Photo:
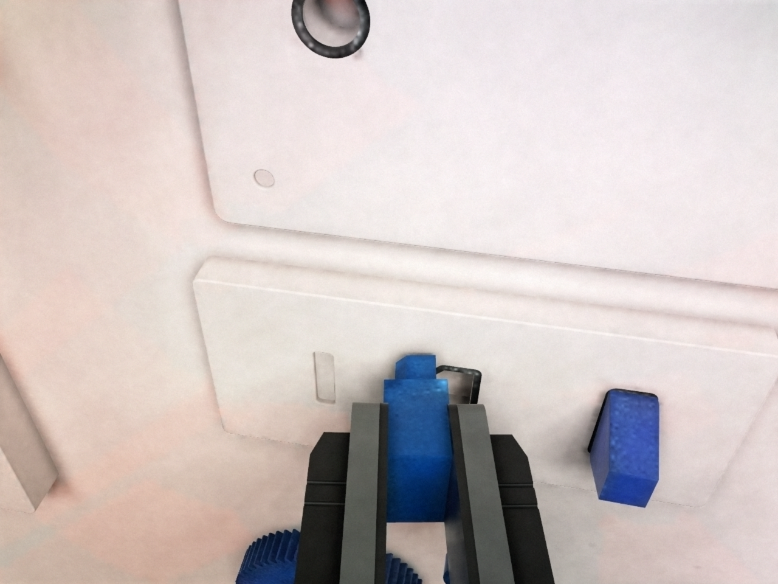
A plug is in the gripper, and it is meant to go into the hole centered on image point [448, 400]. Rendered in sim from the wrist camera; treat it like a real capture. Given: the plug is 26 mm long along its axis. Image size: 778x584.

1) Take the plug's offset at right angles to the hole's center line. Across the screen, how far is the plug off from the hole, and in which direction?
8 mm to the left
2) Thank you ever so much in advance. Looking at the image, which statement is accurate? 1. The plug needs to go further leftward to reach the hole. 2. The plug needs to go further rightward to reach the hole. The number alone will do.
2
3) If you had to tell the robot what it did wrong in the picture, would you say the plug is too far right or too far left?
I'd say it's too far left.
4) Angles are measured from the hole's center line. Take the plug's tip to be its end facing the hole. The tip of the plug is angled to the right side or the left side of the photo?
It is angled to the left side.
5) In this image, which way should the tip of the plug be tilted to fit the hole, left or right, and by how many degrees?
Right, 10 degrees
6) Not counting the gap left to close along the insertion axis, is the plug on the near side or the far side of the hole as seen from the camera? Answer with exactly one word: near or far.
near
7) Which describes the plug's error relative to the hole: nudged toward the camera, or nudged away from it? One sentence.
It's nudged toward the camera.
